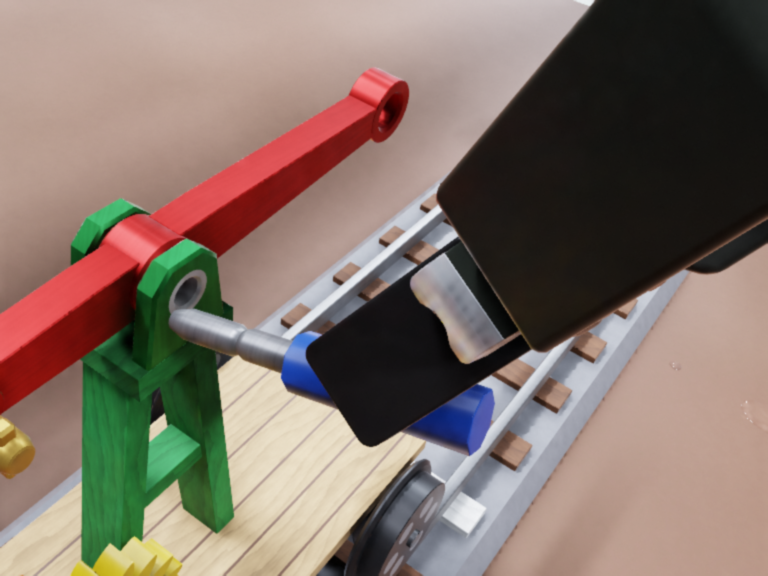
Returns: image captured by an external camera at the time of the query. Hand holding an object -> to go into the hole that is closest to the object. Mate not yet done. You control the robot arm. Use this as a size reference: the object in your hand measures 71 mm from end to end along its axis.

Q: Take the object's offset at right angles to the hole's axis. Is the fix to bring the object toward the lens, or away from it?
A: Away from the lens, 5.8 mm.

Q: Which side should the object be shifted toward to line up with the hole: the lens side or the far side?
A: the far side

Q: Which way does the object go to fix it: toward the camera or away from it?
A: Away from the camera, 5.8 mm.

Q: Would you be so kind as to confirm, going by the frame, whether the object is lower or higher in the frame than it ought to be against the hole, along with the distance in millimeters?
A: Lower, 6.3 mm

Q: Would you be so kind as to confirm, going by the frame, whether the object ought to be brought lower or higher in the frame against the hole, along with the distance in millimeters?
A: Higher, 6.3 mm

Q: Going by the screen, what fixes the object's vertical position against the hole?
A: Bring it higher

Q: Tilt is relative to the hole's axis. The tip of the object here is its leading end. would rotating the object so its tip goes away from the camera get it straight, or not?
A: no

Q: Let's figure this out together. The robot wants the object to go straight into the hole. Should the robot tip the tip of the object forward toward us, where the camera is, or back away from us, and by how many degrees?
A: Forward toward us, 7 degrees.

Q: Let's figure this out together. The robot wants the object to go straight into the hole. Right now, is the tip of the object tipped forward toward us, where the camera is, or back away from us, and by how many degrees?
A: Back away from us, 7 degrees.

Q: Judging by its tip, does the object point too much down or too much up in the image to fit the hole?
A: down

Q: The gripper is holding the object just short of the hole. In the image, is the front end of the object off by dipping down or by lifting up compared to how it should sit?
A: down

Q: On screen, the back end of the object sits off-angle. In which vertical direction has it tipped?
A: Up
